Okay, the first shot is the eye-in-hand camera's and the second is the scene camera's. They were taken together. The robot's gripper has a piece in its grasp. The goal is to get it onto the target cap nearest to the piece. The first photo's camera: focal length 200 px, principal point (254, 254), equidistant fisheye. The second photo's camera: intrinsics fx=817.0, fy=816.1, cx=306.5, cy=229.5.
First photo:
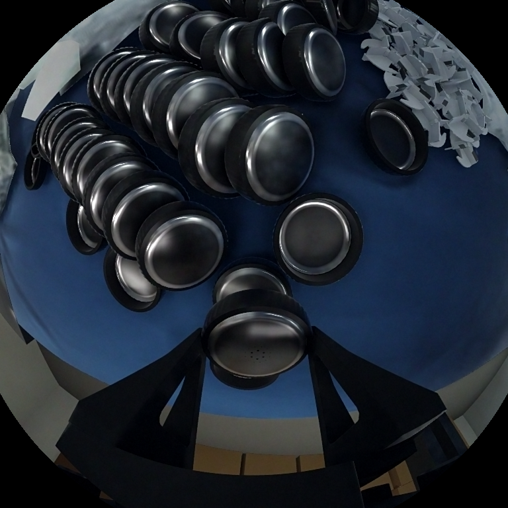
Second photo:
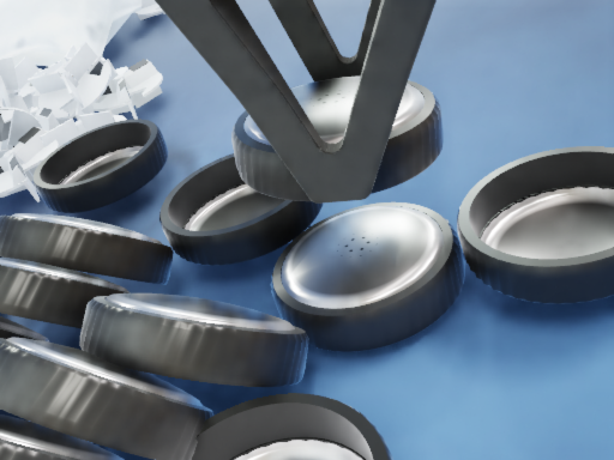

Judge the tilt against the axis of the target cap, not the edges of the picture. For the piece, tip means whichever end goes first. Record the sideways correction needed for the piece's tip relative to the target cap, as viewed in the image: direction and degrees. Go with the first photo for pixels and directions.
Right, 4.6°
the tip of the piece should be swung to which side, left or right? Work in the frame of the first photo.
right
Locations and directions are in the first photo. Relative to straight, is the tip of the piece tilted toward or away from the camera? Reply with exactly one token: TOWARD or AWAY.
TOWARD
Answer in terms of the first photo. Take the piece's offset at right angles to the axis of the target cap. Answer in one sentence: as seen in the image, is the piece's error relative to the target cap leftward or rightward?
Its error is rightward.
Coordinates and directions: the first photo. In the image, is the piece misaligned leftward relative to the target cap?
No
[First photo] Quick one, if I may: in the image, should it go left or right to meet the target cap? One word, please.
left
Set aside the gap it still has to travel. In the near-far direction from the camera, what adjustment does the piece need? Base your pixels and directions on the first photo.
Move it nearer the camera.
